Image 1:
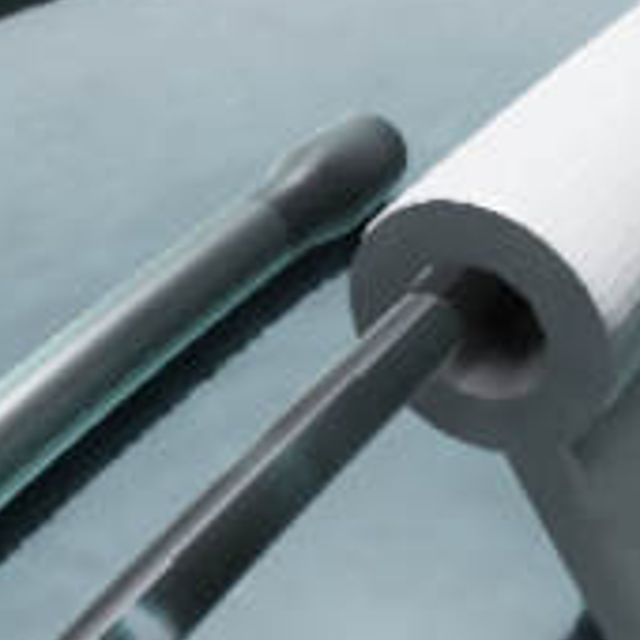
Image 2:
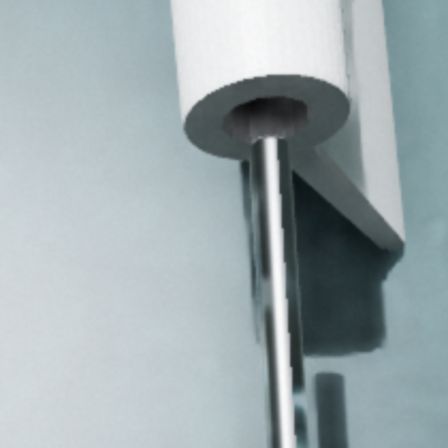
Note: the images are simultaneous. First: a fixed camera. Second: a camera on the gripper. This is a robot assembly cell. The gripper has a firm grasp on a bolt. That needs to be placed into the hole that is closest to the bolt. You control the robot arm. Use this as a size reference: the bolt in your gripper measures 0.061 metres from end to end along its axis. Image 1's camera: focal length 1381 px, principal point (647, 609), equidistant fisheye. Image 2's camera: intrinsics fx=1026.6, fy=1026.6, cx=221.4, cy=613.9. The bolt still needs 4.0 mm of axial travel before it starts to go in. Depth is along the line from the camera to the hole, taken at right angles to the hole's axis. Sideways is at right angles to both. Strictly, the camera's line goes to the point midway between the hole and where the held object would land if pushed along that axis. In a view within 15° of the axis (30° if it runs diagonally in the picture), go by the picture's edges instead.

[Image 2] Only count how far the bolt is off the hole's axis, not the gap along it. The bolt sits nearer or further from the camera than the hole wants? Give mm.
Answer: Nearer, 3.2 mm.
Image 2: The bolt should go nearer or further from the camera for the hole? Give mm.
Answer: Further, 3.2 mm.
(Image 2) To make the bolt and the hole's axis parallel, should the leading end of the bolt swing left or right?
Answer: left
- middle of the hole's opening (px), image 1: (474, 332)
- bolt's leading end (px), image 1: (435, 321)
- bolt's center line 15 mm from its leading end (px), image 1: (281, 473)
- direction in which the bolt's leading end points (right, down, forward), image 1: [0.41, -0.64, 0.65]
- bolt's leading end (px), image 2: (268, 142)
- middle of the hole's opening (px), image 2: (266, 120)
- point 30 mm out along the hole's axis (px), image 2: (292, 396)
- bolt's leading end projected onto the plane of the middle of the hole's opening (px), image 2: (265, 105)
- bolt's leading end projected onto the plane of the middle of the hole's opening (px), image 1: (469, 286)
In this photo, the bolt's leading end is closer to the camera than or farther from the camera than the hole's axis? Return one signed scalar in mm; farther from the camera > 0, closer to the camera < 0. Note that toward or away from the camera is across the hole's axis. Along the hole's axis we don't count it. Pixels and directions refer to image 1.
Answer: -2.4
